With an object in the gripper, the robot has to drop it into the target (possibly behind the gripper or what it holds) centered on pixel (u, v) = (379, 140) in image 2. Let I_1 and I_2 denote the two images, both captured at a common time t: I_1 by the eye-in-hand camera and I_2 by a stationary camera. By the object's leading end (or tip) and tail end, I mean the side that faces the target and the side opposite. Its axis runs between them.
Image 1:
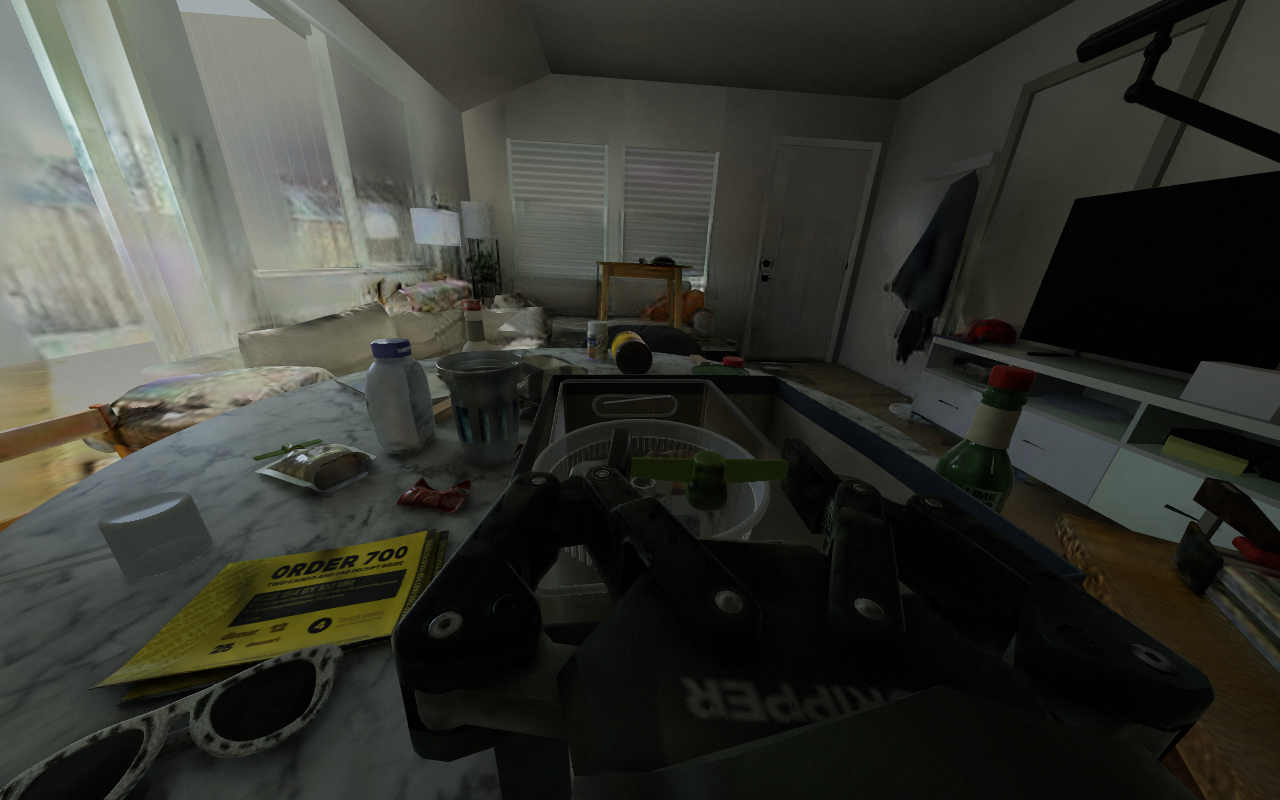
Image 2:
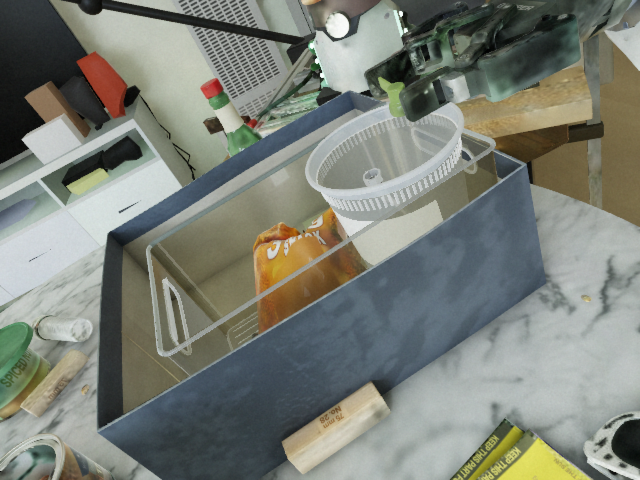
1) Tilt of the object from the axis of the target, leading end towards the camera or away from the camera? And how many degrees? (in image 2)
away, 1°
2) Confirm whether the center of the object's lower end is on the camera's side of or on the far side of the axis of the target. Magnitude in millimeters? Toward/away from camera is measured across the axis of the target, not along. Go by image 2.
far side, 29.4 mm
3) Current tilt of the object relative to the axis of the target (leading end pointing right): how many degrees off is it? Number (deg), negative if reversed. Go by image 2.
-1
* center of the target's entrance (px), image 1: (650, 465)
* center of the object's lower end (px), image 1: (705, 501)
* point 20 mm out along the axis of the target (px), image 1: (653, 428)
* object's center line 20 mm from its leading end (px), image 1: (709, 461)
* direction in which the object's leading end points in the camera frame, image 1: [-0.02, 0.93, 0.37]
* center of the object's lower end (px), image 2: (402, 112)
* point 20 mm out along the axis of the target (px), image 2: (370, 116)
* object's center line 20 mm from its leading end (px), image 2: (395, 88)
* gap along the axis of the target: 0.2 mm
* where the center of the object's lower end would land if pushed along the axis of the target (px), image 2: (402, 112)
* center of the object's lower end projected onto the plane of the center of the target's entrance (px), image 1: (705, 501)
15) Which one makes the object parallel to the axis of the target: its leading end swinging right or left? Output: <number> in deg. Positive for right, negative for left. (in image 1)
-1
